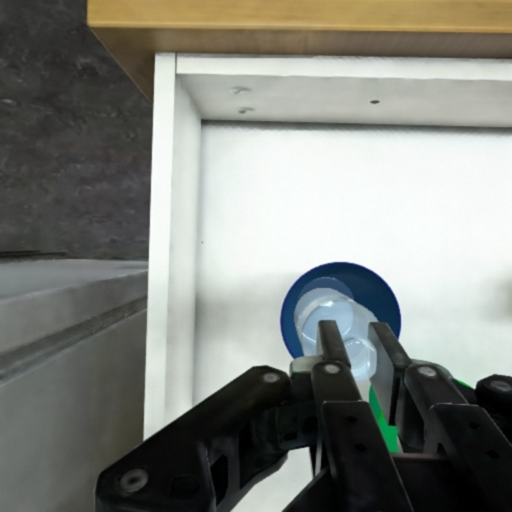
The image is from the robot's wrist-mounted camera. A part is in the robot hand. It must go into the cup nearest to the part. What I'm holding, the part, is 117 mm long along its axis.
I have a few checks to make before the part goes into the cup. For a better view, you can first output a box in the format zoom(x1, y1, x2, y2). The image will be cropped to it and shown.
zoom(170, 200, 410, 440)
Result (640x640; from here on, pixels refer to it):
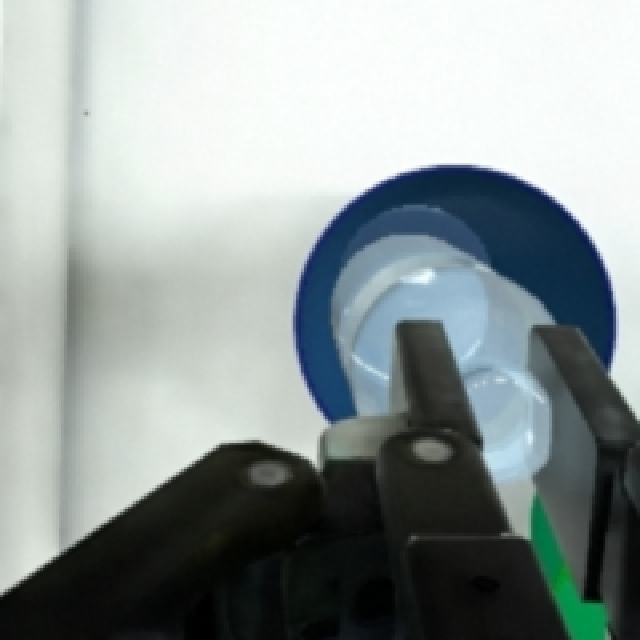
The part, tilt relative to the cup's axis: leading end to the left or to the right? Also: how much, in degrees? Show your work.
Leading end at (409, 311)
50 mm back along its center line: (436, 347)
If it were straight, that would be at (438, 351)
The difference has a component of 2.5 px to the left
At about 5.15 px/mm, that's 2.5 / 5.15 = 0.5 mm
Its back end leans asin(0.5 / 50) = 1° that way, so its leading end points to the right
Answer: right, 1°
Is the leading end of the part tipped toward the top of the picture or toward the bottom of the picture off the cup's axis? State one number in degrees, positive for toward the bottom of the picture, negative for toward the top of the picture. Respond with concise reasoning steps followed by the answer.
Leading end at (409, 311)
50 mm back along its center line: (436, 347)
If it were straight, that would be at (438, 351)
The difference has a component of 4.4 px toward the top of the picture
At about 5.1 px/mm, that's 4.4 / 5.1 = 0.9 mm
Its back end leans asin(0.9 / 50) = 1° that way, so its leading end points toward the bottom of the picture
Answer: 1
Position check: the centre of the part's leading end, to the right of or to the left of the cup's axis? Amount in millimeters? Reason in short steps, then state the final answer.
Leading end at (409, 311), cup at (454, 325)
Gap along the axis ≈ 3.1 mm
Pushed straight in, it lands at (407, 309)
Its miss has a component of 47.1 px to the left
Scale that way ≈ 4.15 px/mm
Offset = 47.1 / 4.15 = 11.3 mm
Answer: left, 11.3 mm
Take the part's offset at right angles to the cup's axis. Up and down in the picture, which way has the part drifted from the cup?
Up
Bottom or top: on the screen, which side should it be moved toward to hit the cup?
bottom
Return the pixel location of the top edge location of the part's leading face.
(409, 233)
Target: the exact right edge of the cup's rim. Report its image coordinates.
(611, 326)
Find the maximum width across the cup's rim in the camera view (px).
312 px
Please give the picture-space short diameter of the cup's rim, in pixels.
306 px
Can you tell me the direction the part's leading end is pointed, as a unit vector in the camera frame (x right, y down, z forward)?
[0.05, 0.00, 1.00]
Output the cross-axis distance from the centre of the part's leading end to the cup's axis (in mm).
11.9 mm
